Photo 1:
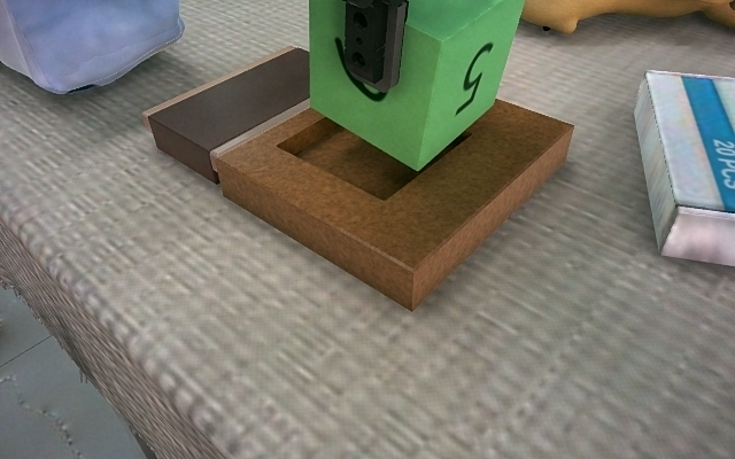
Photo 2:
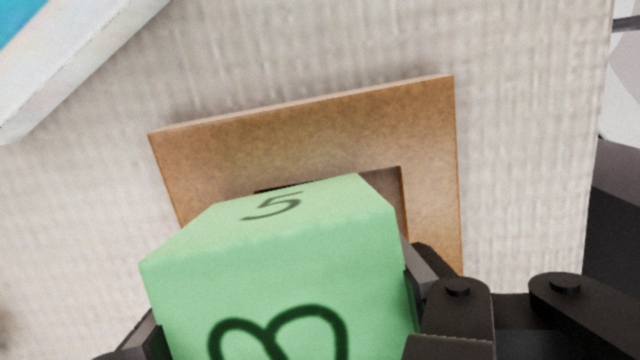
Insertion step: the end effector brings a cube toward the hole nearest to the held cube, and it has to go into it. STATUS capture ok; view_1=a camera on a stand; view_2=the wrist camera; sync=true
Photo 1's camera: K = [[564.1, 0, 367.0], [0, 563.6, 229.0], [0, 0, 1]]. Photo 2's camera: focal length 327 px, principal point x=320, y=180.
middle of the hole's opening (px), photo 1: x=375, y=139
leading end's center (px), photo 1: x=403, y=106
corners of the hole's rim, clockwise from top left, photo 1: x=275, y=145, x=367, y=92, x=473, y=133, x=384, y=201
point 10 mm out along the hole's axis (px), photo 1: x=374, y=122
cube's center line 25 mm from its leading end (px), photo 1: x=409, y=63
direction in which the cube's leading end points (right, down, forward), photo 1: [-0.07, 0.63, 0.77]
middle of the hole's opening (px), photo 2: x=338, y=243
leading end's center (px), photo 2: x=301, y=255
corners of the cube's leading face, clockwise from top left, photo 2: x=212, y=203, x=356, y=171, x=383, y=304, x=248, y=333
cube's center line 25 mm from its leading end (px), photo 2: x=299, y=280
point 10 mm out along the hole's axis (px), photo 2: x=339, y=253
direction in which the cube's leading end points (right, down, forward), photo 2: [-0.03, -0.16, 0.99]
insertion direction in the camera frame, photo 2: [0.00, -0.33, 0.94]
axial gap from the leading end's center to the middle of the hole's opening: 12 mm
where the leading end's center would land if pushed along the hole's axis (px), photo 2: x=302, y=242
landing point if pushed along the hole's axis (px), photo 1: x=402, y=127
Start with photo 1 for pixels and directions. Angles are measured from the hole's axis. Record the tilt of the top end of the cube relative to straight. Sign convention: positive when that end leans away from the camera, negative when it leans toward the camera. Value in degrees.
-9°
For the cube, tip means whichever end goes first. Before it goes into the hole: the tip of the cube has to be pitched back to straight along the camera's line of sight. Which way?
Toward the lens
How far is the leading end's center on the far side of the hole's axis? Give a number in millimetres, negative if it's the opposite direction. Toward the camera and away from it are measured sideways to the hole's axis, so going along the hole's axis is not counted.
+11
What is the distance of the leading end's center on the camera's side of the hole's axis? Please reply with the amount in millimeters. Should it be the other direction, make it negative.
-11
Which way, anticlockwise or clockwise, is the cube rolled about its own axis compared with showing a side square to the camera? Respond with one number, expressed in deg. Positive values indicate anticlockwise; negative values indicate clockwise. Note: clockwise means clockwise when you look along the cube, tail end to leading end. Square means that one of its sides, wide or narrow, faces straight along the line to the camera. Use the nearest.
-32
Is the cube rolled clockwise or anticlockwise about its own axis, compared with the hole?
anticlockwise
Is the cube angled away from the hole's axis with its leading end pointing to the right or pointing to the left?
left
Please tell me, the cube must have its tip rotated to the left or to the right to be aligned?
To the right.
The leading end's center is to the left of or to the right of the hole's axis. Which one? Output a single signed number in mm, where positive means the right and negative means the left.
+14
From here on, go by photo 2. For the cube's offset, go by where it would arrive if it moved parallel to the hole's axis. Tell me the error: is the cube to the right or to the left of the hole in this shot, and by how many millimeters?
To the left, 18 millimeters
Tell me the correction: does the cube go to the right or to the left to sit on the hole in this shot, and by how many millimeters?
To the right, 18 millimeters
